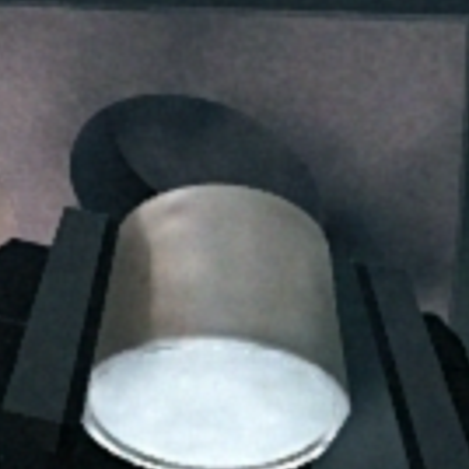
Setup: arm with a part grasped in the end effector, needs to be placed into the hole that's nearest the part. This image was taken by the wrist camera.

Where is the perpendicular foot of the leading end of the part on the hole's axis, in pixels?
(179, 231)

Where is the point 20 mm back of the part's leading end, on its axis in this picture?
(213, 389)

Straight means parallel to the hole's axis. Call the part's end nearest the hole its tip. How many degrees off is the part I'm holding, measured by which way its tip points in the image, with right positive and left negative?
-12.6°

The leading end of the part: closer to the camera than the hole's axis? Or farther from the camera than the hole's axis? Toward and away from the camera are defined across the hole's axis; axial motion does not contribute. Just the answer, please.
farther

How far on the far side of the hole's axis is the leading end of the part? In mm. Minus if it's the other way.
2.2

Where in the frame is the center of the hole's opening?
(192, 201)

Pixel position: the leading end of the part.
(220, 259)

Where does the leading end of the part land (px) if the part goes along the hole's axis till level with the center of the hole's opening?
(232, 228)

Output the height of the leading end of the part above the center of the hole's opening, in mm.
5.7 mm
